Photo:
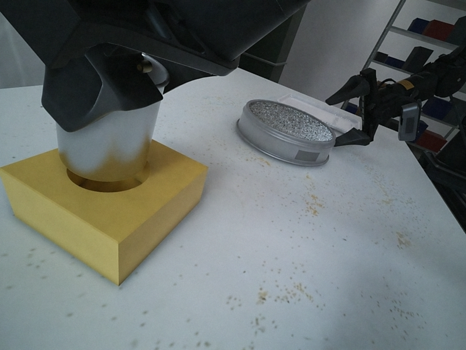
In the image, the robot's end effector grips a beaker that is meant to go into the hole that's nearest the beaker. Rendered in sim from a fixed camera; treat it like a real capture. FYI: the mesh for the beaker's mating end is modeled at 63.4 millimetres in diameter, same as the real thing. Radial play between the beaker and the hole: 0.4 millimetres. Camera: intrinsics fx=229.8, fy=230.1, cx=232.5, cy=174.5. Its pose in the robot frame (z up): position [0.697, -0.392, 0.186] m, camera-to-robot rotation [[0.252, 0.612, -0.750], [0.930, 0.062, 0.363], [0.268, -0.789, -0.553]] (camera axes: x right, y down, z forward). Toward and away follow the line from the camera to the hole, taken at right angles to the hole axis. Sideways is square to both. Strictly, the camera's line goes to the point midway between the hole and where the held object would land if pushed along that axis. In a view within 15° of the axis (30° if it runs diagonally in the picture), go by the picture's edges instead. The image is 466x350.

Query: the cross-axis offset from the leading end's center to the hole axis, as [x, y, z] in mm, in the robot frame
[-1.7, 3.7, 0.0]
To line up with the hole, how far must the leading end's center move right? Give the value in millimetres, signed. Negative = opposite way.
+4
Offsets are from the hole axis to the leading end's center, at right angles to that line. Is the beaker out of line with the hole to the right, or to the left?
left
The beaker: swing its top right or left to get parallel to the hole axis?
Left
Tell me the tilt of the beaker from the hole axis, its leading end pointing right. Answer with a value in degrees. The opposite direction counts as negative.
-5
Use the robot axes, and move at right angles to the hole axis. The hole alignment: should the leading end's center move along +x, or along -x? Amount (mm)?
2 mm -x
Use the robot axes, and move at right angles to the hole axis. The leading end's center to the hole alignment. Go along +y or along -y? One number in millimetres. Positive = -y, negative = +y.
-4
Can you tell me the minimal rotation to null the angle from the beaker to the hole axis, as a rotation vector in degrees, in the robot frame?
[6, -5, 0]
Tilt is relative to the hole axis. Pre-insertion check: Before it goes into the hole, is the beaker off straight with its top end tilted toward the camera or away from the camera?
Its top end is tilted 6° toward the camera.
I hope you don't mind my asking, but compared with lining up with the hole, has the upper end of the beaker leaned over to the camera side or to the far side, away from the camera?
Camera side
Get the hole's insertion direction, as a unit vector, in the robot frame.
[0.00, 0.00, -1.00]
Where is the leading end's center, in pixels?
(106, 156)
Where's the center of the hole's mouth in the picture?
(111, 167)
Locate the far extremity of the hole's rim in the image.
(110, 147)
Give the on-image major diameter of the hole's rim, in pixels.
84
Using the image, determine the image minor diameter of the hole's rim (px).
44
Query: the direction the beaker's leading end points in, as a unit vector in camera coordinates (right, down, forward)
[-0.38, 0.72, 0.58]
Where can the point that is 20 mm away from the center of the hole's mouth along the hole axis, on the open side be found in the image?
(111, 148)
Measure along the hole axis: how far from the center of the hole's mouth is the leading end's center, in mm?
12 mm
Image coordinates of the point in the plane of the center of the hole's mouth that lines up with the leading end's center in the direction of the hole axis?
(106, 168)
